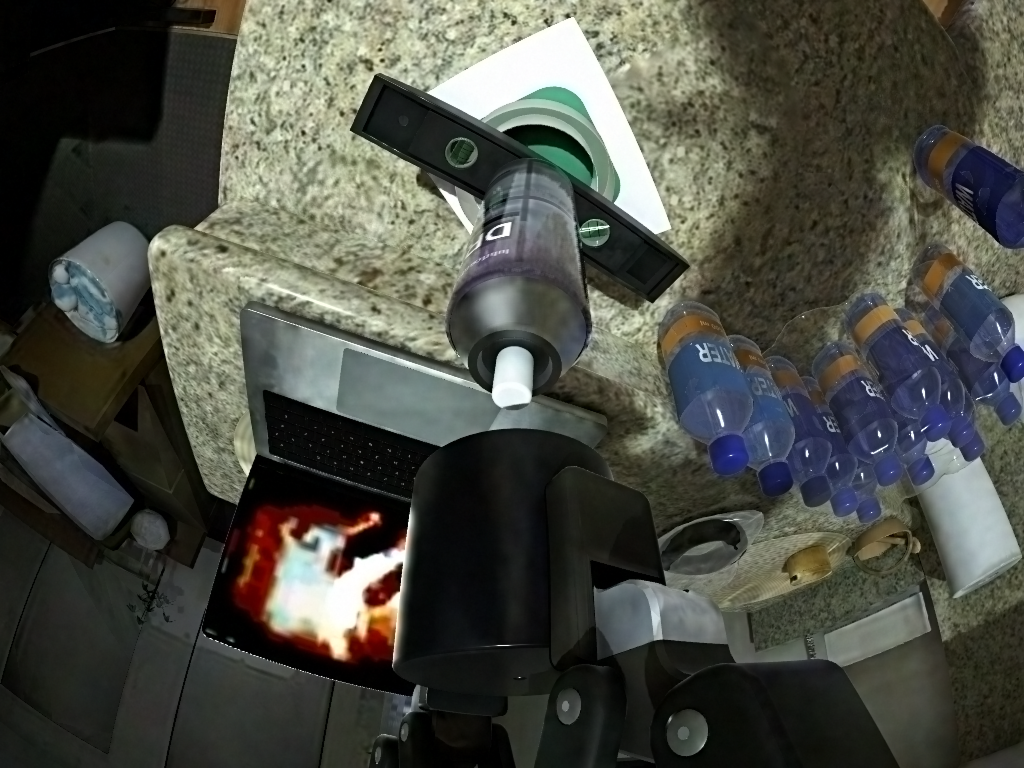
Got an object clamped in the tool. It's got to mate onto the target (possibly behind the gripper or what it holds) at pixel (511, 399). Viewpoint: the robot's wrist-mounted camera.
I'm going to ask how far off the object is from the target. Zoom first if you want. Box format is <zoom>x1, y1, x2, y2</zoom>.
<zoom>370, 380, 720, 730</zoom>
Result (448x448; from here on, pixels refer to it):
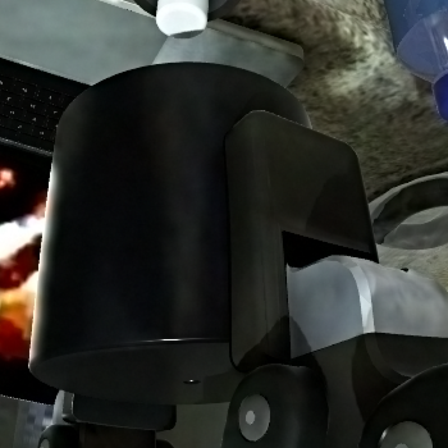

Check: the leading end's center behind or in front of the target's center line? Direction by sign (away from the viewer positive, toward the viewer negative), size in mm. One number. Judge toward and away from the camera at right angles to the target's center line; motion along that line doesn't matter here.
+3.0

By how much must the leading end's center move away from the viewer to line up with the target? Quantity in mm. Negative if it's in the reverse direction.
-3.0

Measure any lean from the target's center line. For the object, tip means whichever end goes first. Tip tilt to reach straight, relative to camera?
5° toward the camera.

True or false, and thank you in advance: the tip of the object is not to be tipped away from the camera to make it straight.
True

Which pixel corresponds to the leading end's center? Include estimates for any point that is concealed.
(184, 148)

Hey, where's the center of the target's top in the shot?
(181, 25)

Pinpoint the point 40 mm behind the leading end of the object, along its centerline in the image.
(191, 343)

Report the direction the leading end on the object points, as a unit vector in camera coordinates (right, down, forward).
[-0.03, -0.65, 0.76]

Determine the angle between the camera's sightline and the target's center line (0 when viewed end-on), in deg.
48°

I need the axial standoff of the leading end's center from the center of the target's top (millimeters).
30.7 mm

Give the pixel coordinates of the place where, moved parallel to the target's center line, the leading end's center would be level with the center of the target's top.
(192, 34)
